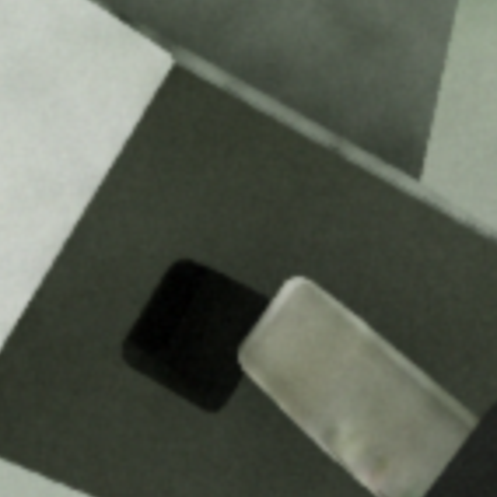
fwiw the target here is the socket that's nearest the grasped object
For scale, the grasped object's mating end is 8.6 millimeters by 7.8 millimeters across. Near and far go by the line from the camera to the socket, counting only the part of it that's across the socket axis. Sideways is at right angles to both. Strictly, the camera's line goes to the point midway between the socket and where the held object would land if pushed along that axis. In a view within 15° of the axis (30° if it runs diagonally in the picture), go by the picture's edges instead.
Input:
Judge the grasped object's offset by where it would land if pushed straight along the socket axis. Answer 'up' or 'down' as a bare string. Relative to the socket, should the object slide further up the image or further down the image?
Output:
down

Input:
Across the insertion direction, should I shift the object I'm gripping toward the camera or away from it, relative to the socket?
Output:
I should shift it away from the camera.

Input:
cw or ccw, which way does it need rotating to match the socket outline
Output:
ccw

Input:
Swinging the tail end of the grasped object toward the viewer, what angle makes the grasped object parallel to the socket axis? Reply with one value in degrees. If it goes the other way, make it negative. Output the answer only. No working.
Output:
-1

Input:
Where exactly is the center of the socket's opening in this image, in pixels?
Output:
(199, 335)

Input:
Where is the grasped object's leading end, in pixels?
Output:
(274, 321)

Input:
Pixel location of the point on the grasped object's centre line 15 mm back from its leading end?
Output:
(367, 403)

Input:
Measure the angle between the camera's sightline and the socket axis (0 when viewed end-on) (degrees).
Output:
32

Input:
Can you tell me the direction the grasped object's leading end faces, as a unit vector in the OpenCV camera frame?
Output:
[-0.51, -0.17, 0.85]

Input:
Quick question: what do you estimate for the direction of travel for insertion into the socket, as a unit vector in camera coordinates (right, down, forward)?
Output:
[-0.52, -0.17, 0.84]

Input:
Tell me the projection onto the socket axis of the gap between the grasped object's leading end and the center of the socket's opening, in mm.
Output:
14.8

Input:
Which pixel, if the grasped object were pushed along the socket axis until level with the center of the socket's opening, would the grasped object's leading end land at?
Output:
(193, 253)
